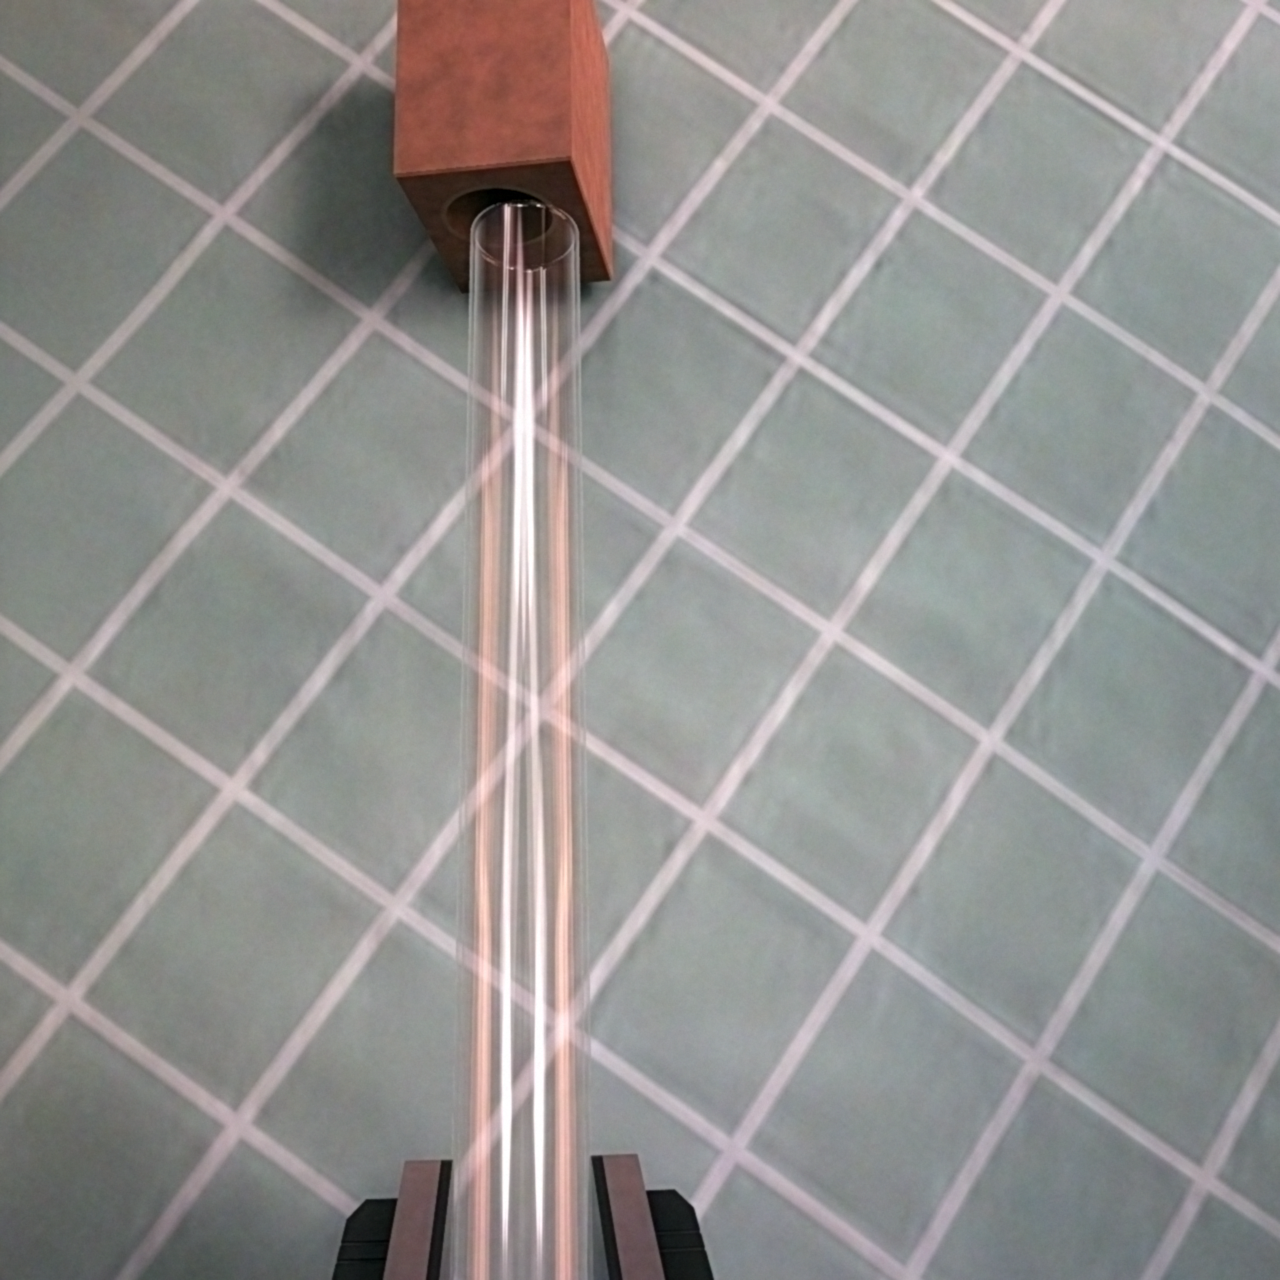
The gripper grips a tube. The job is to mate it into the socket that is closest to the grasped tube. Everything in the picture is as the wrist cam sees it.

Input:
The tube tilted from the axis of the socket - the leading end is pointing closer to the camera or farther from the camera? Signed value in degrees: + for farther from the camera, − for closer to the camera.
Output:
8
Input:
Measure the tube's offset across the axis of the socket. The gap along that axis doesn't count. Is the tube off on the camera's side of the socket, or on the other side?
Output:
the camera's side
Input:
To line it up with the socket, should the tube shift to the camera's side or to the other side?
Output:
the other side
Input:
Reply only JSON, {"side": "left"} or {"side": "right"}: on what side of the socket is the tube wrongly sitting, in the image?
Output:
{"side": "right"}
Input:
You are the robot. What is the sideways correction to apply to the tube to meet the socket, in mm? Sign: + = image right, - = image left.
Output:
-4.8 mm
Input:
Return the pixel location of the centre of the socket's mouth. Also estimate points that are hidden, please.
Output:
(499, 217)
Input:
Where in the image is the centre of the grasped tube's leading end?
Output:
(525, 234)
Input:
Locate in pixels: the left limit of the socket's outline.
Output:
(446, 215)
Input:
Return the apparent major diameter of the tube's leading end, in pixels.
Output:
108
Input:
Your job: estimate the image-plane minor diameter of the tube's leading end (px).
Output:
69
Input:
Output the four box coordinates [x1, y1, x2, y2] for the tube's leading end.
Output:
[471, 198, 578, 267]
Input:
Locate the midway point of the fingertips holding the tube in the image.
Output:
(522, 1246)
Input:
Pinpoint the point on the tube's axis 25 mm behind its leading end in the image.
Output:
(524, 349)
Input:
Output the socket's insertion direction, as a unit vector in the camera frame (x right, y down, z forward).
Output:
[-0.02, -0.97, 0.23]
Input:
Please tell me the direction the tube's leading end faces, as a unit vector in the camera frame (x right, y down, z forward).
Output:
[-0.03, -0.93, 0.36]
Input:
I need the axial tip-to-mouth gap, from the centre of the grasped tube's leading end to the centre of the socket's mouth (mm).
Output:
10.5
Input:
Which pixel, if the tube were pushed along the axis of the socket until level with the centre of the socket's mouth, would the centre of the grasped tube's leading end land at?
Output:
(524, 182)
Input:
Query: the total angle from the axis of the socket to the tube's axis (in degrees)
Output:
8
